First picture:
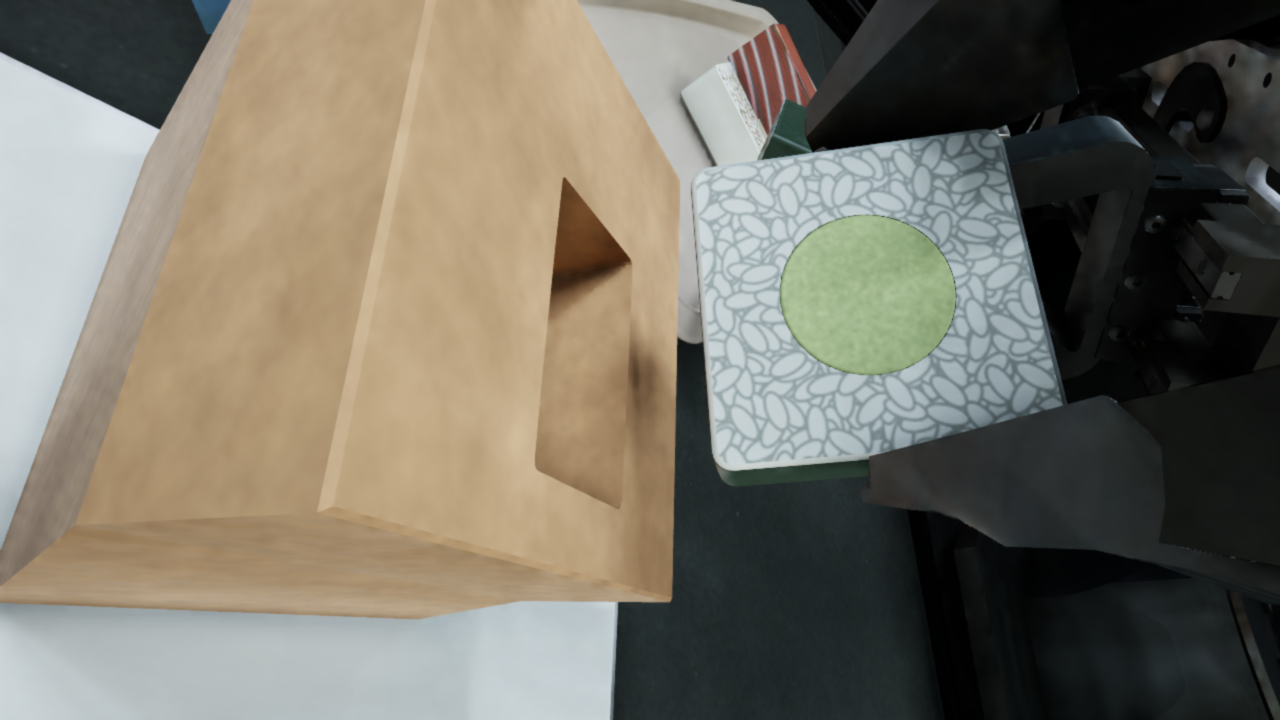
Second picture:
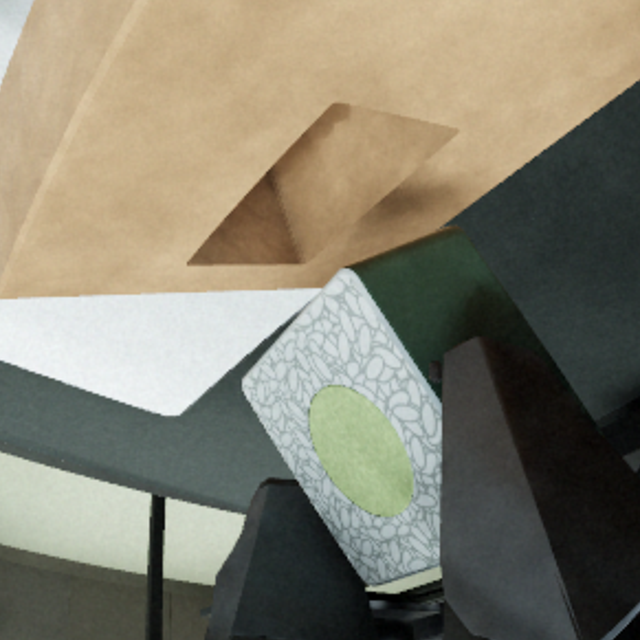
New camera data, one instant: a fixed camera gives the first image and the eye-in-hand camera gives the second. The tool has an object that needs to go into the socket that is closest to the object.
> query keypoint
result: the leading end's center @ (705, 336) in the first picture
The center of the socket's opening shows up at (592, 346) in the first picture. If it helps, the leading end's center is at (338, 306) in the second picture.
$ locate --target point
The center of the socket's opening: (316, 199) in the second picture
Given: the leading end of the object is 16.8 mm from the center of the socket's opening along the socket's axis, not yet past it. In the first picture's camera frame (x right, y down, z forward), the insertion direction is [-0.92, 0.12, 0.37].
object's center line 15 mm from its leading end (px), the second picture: (396, 397)
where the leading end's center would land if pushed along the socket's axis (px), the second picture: (303, 203)
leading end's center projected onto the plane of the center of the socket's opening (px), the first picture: (587, 352)
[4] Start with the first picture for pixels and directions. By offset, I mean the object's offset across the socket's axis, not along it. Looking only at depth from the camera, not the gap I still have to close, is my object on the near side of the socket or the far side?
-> It's on the near side.
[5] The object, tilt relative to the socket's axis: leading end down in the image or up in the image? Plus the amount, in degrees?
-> 2° up
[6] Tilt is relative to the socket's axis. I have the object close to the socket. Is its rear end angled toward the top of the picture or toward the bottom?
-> Bottom
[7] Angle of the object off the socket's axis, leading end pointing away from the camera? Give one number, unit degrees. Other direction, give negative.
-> -14
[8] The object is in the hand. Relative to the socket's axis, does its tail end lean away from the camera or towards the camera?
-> away
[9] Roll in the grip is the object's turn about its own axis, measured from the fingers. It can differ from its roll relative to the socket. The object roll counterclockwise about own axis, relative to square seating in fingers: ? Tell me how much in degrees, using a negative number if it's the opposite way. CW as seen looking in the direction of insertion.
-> 10
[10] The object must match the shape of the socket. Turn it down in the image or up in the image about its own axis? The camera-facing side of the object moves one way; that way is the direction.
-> up
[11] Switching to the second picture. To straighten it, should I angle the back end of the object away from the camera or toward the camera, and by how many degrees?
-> Toward the camera, 7 degrees
